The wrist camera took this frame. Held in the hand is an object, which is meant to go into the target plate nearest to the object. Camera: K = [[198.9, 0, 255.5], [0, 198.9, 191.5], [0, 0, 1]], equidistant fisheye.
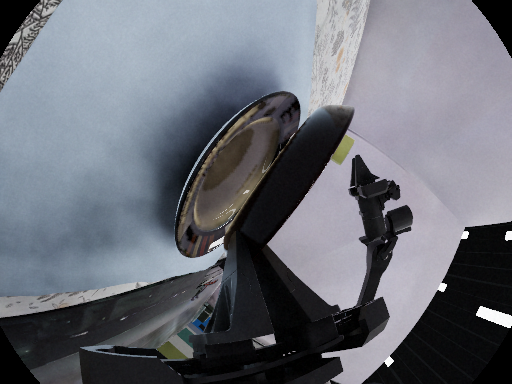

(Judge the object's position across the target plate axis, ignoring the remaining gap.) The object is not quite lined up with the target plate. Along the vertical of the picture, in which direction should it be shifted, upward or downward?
Downward
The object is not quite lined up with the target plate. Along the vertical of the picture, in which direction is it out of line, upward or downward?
Upward
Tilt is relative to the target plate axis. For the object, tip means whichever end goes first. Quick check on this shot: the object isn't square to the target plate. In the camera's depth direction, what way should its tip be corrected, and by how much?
Away from the camera, 12°
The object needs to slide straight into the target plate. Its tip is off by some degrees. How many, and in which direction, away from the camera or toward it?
12 degrees, toward the camera.
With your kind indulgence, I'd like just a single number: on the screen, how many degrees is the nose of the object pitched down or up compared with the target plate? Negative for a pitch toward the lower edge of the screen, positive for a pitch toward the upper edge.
+2°
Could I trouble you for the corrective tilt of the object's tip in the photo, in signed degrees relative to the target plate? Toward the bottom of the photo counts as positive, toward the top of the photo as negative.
+2°
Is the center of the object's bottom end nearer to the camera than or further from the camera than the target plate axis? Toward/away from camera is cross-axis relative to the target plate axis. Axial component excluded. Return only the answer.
nearer
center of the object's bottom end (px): [270, 171]
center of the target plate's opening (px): [250, 181]
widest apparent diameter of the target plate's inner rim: 186 px
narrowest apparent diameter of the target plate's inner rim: 66 px
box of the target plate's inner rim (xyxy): [180, 96, 299, 253]
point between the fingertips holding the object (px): [245, 233]
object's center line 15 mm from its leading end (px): [282, 179]
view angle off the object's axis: 87°
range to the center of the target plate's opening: 23.6 cm
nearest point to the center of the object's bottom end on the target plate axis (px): [265, 191]
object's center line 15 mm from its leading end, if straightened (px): [283, 179]
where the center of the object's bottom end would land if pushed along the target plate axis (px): [253, 159]
